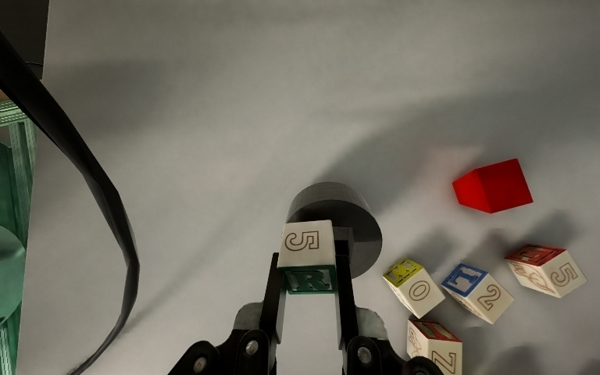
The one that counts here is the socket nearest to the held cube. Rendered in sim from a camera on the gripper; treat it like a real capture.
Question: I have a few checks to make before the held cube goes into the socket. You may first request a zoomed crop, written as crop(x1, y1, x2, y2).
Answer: crop(240, 140, 380, 280)
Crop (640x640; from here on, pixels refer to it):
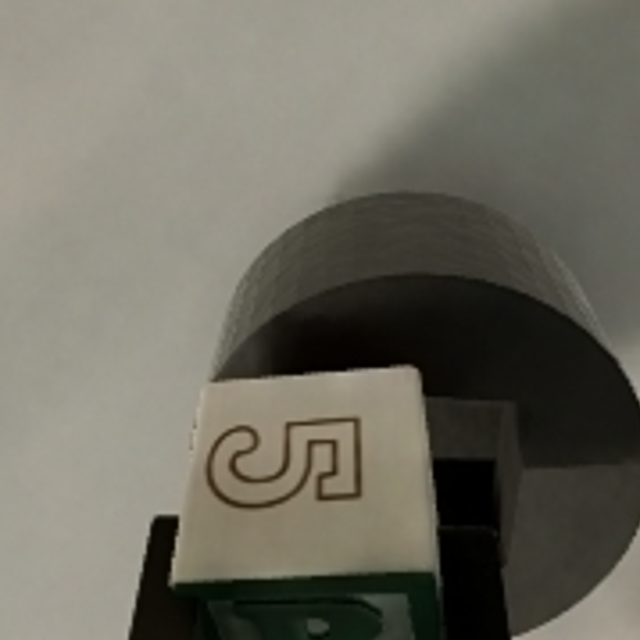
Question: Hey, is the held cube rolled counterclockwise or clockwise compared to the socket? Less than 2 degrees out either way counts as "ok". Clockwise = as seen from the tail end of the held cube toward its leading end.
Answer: counterclockwise
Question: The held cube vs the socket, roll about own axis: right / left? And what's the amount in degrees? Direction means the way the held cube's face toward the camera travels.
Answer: 10.9 degrees left
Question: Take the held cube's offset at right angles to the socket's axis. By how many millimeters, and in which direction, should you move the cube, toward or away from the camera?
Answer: 12.5 mm away from the camera
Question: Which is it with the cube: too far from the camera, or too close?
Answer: Too close to the camera, 12.5 mm.
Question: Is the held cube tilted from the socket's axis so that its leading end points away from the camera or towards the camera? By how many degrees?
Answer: 15.2 degrees towards
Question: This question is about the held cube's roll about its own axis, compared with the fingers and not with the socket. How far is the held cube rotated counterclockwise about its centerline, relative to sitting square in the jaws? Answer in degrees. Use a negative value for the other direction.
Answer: 8.2
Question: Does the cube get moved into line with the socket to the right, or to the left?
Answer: right
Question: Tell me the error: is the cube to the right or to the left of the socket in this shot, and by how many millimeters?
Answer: To the left, 13.7 millimeters
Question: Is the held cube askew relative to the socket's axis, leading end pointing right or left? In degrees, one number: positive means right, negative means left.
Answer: 0.6
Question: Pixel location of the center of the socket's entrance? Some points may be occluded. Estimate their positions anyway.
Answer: (416, 483)
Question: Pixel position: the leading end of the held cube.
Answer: (323, 443)
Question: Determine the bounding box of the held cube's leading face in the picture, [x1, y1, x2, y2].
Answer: [198, 361, 437, 511]
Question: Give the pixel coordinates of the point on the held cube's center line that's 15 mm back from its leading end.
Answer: (320, 533)
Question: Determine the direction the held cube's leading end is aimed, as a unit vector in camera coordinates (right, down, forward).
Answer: [0.07, -0.60, 0.80]
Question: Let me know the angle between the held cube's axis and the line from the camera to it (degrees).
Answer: 50.5
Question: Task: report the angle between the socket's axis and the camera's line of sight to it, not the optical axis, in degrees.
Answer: 37.7
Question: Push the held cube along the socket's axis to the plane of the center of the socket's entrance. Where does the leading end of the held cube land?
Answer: (324, 416)
